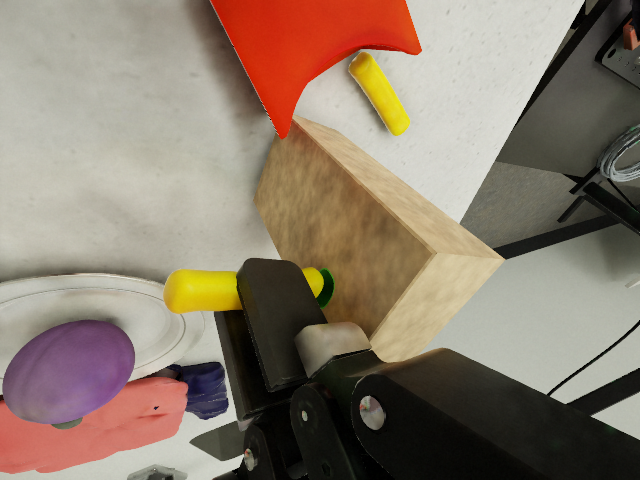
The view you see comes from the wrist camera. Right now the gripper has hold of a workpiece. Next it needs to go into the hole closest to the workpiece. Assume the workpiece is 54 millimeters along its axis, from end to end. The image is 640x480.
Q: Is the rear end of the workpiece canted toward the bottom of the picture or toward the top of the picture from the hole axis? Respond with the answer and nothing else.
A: Down

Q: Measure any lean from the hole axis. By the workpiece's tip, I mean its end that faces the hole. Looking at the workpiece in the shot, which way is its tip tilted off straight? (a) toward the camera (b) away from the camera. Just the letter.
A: b

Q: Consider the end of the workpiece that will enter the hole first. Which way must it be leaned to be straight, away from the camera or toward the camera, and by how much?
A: Toward the camera, 11°

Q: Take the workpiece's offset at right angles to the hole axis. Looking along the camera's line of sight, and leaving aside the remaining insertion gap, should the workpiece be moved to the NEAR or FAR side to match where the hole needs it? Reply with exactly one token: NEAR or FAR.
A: NEAR

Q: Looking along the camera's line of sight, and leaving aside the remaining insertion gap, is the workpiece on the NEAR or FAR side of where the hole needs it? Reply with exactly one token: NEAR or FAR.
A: FAR

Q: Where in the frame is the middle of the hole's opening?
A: (322,288)

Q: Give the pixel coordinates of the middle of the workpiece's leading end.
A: (315,284)

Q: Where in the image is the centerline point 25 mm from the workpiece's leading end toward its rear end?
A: (262,287)

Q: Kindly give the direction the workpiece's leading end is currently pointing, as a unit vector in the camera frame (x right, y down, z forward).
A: [0.70, 0.07, 0.71]

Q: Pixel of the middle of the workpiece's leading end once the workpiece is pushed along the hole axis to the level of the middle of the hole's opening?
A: (317,284)

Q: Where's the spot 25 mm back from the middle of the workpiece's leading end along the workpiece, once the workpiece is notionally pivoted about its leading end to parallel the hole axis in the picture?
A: (255,284)
